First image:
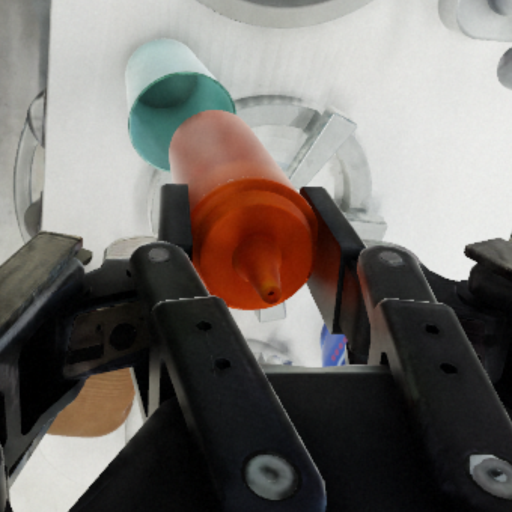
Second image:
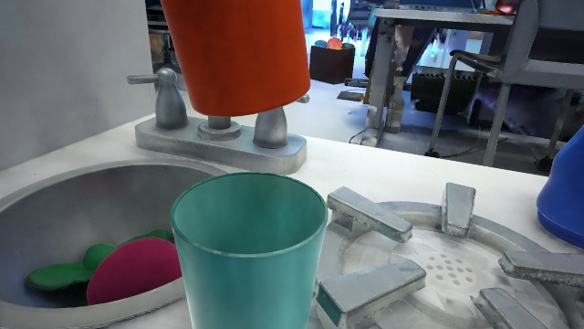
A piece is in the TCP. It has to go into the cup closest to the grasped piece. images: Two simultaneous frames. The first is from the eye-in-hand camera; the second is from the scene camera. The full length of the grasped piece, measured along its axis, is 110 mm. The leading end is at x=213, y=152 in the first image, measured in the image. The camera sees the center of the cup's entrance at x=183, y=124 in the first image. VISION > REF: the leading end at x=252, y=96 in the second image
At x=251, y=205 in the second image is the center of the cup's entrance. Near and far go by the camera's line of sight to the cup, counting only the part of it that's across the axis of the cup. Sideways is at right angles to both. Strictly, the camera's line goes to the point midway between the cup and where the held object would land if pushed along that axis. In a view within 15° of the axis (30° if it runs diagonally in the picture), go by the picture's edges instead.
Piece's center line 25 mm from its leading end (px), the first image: x=221, y=172
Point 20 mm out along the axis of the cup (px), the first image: x=191, y=144
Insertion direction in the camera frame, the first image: [-0.14, -0.40, 0.91]
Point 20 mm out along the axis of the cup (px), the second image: x=251, y=144
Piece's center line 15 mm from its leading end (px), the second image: x=241, y=41
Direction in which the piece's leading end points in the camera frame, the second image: [0.14, 0.87, 0.47]
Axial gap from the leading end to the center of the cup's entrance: 32.2 mm
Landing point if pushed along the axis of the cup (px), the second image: x=252, y=194
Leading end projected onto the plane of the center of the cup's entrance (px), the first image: x=197, y=119
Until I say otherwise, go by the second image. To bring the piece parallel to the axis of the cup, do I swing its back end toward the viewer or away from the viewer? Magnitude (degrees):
2 degrees away
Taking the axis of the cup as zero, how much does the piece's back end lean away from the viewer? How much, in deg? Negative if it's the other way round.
-2
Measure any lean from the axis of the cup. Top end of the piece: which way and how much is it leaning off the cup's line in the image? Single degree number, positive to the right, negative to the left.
-11°
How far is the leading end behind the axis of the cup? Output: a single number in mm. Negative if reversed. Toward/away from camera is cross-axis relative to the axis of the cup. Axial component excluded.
6.4
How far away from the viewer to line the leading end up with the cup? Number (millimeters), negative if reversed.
-6.4
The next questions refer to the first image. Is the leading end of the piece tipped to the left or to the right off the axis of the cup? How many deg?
1 degree right
